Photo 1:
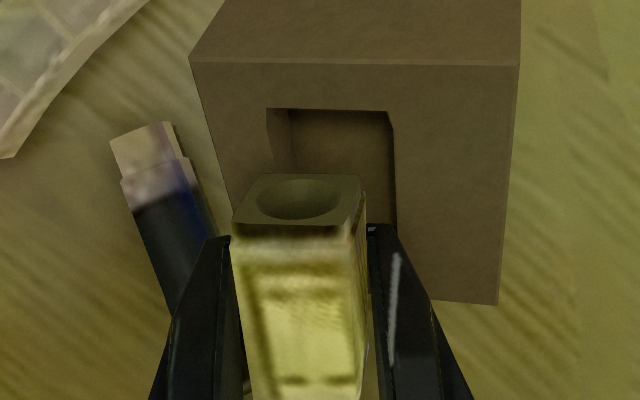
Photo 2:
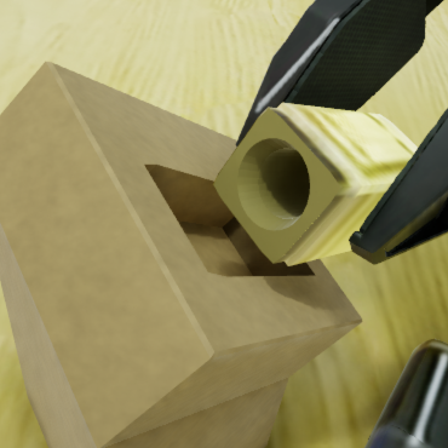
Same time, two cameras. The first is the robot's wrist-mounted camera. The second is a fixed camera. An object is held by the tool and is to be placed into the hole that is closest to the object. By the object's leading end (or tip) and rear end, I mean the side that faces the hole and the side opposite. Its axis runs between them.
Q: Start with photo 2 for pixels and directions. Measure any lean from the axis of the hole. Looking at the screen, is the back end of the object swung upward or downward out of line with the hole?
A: upward

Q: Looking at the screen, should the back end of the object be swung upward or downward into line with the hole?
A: downward

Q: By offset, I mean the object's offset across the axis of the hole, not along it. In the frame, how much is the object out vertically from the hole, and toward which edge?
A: 7.1 mm, toward the bottom edge

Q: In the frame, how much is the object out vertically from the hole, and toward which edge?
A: 7.1 mm, toward the bottom edge

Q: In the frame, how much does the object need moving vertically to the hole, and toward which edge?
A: 7.1 mm, toward the top edge

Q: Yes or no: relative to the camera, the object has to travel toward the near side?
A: Yes

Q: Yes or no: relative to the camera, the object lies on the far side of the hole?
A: Yes

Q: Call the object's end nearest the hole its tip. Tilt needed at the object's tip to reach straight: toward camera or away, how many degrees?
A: Toward, 13°

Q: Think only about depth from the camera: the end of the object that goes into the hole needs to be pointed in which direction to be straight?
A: Toward the camera

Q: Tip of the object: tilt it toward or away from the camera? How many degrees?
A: Toward, 13°
